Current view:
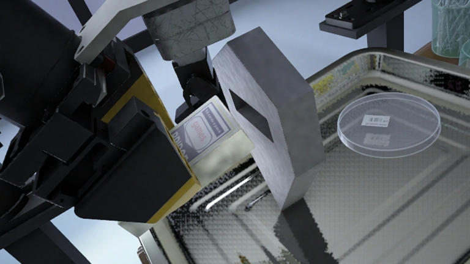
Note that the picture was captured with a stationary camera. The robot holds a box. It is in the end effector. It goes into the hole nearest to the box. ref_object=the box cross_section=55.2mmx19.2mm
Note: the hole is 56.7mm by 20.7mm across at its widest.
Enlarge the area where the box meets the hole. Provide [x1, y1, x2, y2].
[140, 40, 290, 190]
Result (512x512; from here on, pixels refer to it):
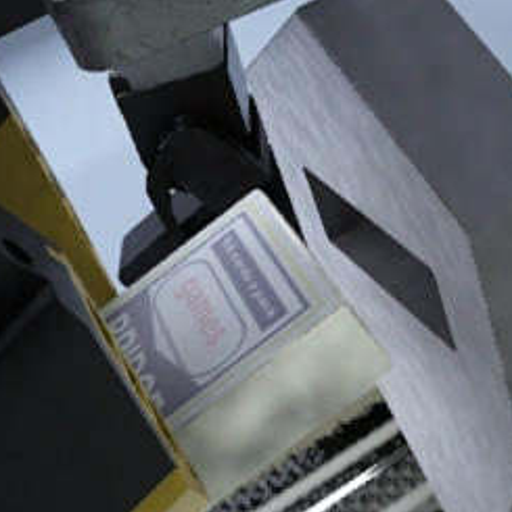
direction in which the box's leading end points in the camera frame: [0.79, -0.61, -0.03]
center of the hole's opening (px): [374, 253]
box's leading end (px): [322, 268]
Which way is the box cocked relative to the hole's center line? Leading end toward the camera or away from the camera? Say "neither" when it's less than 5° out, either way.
toward
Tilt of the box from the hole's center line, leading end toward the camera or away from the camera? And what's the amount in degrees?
toward, 13.6°
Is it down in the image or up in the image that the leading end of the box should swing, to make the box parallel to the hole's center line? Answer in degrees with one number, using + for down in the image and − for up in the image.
9.2
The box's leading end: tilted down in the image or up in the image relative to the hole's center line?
up
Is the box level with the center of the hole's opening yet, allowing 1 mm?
no
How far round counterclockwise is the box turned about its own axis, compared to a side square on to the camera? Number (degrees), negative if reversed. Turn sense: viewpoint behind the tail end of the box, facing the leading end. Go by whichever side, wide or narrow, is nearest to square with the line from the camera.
-33.3
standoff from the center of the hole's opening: 11.4 mm
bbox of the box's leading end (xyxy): [257, 184, 398, 367]
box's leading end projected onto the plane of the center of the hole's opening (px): [370, 243]
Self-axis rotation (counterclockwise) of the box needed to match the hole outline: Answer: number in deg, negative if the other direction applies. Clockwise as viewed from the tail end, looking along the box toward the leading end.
-2.2
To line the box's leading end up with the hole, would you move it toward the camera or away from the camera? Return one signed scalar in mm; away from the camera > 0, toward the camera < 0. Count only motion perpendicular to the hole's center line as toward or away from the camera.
1.2
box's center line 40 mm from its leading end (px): [166, 389]
